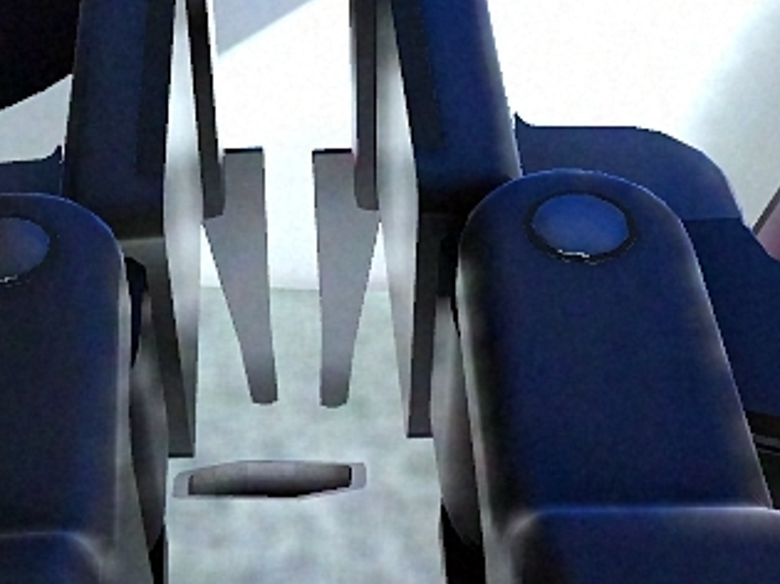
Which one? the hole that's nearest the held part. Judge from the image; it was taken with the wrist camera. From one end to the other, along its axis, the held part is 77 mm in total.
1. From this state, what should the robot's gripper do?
Shift the held part 3 mm to the left and 4 mm away from the viewer. Then slide it straight in.
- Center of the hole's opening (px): (269, 480)
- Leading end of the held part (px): (299, 403)
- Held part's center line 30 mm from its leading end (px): (286, 128)
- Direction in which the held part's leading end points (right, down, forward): [0.04, 0.78, 0.62]
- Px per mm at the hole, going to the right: 9.5
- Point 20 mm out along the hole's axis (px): (261, 329)
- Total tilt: 1°
